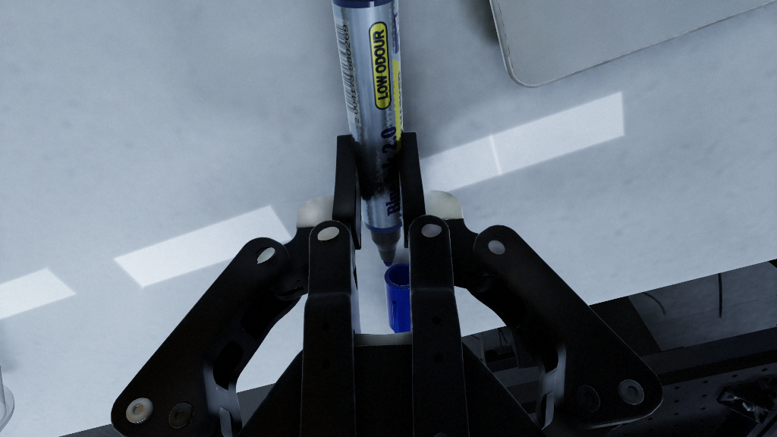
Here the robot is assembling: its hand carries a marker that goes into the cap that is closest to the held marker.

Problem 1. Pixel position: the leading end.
(388, 266)
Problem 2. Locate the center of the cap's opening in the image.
(402, 275)
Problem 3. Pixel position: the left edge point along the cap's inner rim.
(388, 276)
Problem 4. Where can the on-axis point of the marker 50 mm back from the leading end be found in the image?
(381, 181)
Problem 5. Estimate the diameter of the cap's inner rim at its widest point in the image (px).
28 px
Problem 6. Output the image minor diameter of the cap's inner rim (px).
20 px
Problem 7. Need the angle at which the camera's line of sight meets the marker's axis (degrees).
40°
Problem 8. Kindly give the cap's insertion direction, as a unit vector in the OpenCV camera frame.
[0.04, 0.80, 0.59]
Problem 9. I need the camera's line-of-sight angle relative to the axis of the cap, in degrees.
46°
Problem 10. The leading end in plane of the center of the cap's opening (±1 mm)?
no
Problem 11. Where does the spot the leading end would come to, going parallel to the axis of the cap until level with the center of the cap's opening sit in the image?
(389, 280)
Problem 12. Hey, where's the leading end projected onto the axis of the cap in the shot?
(402, 261)
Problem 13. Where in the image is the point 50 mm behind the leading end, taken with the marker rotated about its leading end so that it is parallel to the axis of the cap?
(383, 172)
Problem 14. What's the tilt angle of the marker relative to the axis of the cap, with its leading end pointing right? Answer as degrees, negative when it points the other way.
1
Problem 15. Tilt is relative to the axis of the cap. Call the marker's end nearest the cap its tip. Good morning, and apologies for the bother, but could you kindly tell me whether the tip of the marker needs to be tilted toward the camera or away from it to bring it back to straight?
Toward
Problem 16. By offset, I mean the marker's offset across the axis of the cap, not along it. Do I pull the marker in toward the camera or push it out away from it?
Push it out away from the camera, 3.0 mm.
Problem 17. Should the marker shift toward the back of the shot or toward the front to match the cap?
Toward the back
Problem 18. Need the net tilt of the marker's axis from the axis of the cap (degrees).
8°
